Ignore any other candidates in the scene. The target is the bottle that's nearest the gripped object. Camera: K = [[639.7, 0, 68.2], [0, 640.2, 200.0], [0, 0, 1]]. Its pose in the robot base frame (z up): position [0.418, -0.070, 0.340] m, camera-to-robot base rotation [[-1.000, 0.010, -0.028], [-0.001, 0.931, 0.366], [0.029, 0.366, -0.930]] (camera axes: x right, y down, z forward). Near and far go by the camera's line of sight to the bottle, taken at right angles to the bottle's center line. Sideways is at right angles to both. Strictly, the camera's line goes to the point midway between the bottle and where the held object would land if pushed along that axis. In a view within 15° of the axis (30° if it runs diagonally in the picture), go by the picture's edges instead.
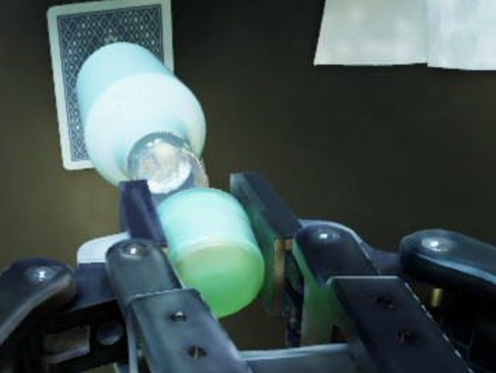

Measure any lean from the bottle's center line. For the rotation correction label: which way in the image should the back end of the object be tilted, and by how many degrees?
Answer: Right, 6°
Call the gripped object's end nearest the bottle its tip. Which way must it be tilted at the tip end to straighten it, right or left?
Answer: left
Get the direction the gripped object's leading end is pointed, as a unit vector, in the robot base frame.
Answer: [-0.01, -0.19, -0.98]
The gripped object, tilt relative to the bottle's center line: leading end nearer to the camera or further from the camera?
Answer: Nearer
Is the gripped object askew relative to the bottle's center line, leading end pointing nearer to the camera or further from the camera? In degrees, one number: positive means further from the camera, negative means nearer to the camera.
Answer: -9
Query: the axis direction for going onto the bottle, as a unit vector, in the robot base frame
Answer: [0.00, 0.00, -1.00]
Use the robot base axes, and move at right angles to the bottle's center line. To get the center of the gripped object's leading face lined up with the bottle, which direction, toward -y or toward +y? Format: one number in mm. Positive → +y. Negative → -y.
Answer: 1.7
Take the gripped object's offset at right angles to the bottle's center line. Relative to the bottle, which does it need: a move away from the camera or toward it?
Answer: away
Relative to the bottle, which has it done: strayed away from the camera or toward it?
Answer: toward
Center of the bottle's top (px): [177, 195]
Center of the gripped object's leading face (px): [196, 229]
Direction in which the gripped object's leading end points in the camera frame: [-0.01, -0.53, 0.85]
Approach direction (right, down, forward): [-0.03, -0.37, 0.93]
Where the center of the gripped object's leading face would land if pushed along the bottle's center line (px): [175, 190]
